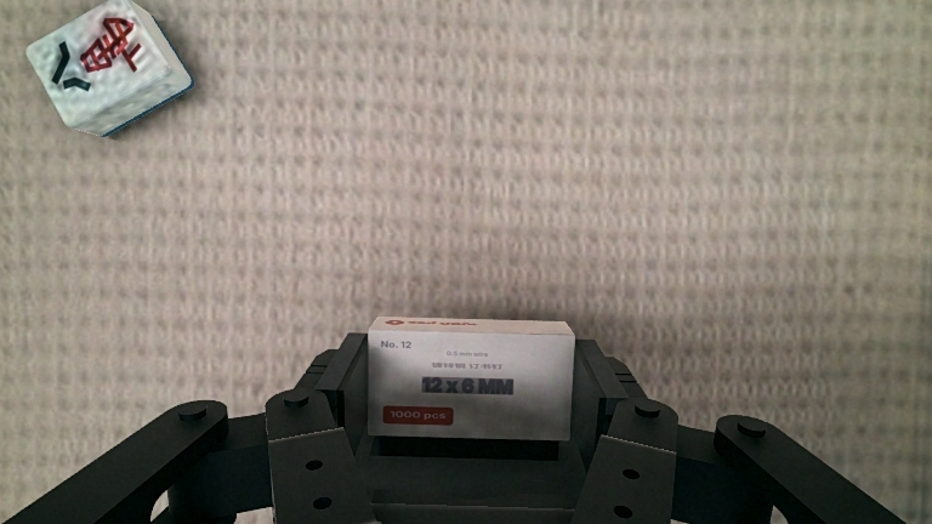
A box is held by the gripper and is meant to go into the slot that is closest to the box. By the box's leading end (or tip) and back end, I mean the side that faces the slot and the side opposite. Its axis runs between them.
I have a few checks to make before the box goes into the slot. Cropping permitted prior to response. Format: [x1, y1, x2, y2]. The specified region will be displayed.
[310, 164, 670, 524]
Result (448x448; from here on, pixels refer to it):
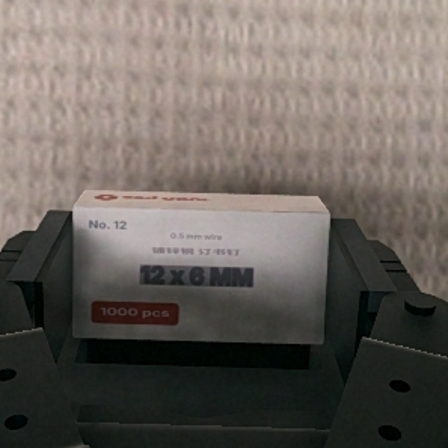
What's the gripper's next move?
Swing the box's back end 9° to the near side, pivoting on its leading end. Shift the box 4 mm to the far side. Then guide it straight in.
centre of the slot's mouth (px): (198, 345)
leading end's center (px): (198, 327)
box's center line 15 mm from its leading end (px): (199, 264)
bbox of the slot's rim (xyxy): [73, 322, 322, 370]
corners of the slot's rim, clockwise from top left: (86, 322), (311, 328), (322, 370), (73, 362)
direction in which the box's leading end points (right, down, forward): [-0.03, 0.99, 0.13]
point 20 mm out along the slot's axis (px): (200, 269)
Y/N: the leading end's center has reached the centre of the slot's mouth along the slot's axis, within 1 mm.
no
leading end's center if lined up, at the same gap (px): (199, 318)
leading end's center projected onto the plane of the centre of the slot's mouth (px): (197, 354)
